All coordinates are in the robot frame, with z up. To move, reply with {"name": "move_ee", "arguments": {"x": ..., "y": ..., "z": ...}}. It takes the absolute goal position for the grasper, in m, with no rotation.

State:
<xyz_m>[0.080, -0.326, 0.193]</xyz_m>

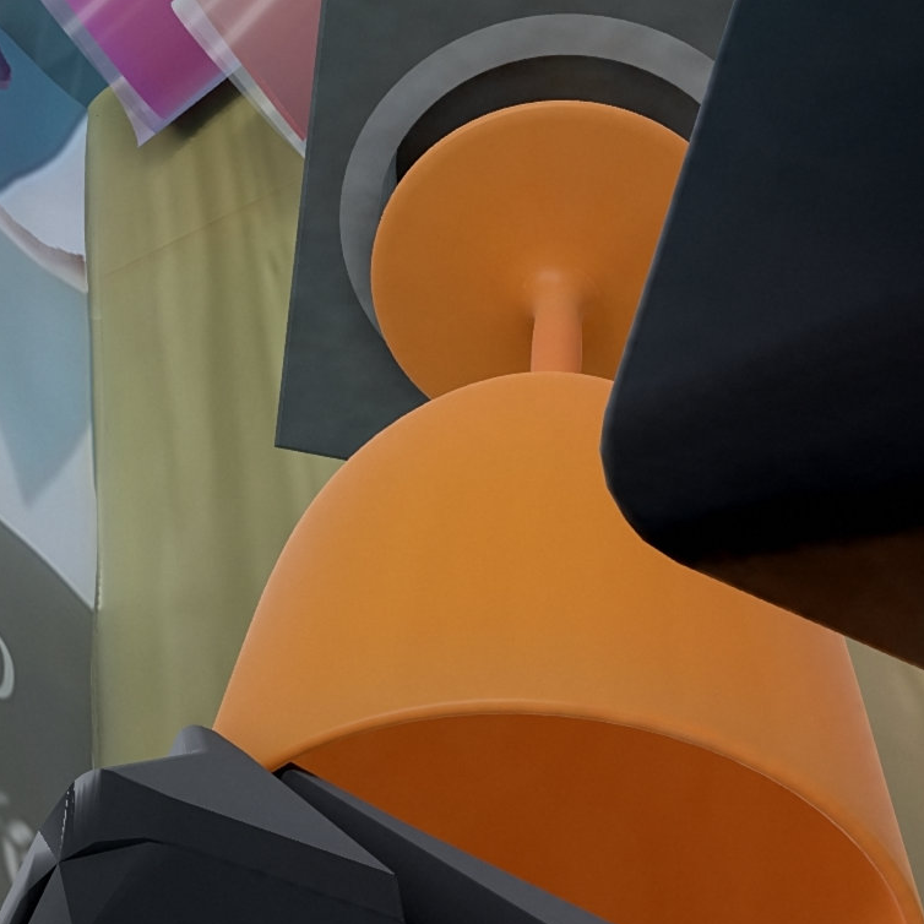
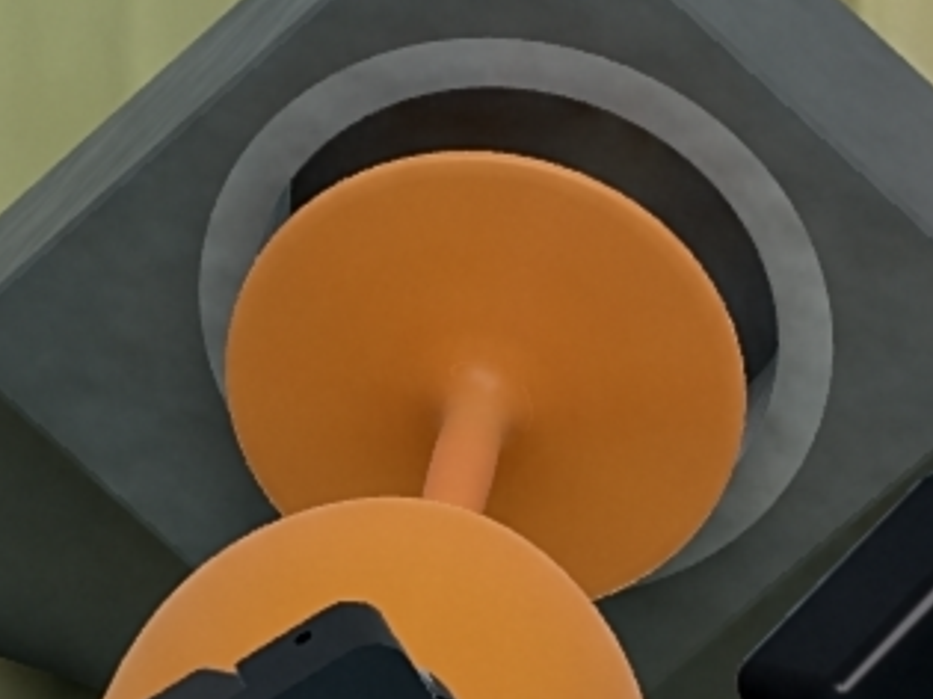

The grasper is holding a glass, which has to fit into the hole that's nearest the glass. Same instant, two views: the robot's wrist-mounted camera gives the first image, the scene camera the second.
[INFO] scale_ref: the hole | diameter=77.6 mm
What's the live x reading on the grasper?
0.080 m
